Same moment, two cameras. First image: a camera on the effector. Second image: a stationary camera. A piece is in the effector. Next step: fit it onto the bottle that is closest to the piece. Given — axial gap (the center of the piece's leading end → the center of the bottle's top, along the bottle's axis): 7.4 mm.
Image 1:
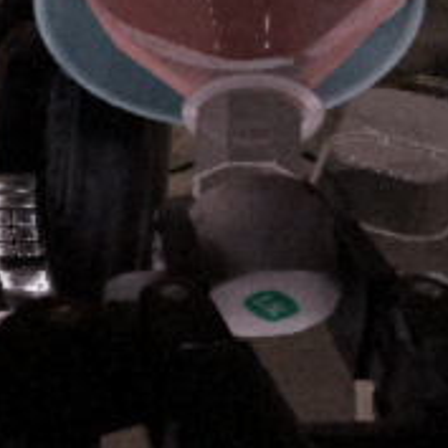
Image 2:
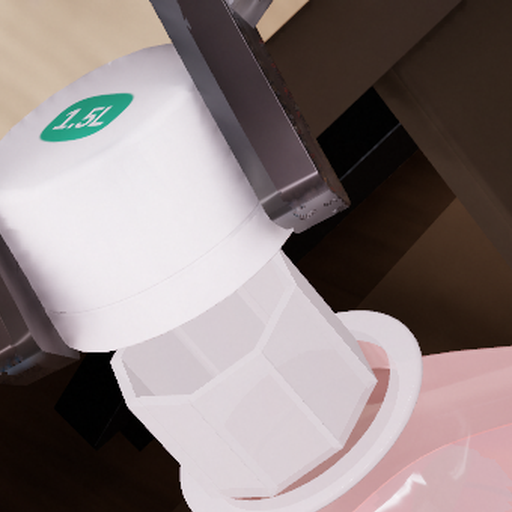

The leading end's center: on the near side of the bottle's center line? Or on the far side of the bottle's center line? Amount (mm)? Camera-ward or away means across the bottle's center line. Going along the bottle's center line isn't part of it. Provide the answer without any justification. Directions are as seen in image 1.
near side, 0.5 mm
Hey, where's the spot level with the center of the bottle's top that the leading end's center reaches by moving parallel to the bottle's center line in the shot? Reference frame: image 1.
[257, 187]
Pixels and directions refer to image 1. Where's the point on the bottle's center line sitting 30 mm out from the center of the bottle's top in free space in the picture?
[245, 316]
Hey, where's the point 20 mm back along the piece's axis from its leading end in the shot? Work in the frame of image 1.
[270, 297]
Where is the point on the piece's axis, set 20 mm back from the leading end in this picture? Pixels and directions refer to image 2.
[92, 129]
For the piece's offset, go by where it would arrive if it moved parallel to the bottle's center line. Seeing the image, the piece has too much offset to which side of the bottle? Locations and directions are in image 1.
The right
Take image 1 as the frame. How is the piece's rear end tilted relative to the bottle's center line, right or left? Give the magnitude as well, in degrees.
right, 7.4°
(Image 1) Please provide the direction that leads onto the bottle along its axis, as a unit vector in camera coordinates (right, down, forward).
[0.07, -0.90, 0.43]
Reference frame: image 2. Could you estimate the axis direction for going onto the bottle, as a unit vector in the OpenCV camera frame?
[0.62, 0.59, 0.51]
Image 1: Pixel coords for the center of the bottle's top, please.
[246, 188]
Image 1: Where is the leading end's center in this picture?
[257, 217]
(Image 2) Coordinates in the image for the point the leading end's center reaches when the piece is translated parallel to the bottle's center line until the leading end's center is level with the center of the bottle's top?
[216, 309]
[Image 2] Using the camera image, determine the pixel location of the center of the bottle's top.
[201, 324]
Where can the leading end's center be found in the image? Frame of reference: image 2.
[180, 268]
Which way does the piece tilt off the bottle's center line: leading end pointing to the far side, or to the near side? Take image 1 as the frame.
far side
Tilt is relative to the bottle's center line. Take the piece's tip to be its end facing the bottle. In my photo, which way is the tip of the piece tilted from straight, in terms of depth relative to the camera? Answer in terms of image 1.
Away from the camera
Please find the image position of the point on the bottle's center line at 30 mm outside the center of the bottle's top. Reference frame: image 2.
[51, 153]
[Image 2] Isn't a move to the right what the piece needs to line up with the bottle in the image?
No
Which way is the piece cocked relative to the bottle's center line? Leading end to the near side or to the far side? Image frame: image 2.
near side
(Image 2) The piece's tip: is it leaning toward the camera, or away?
toward
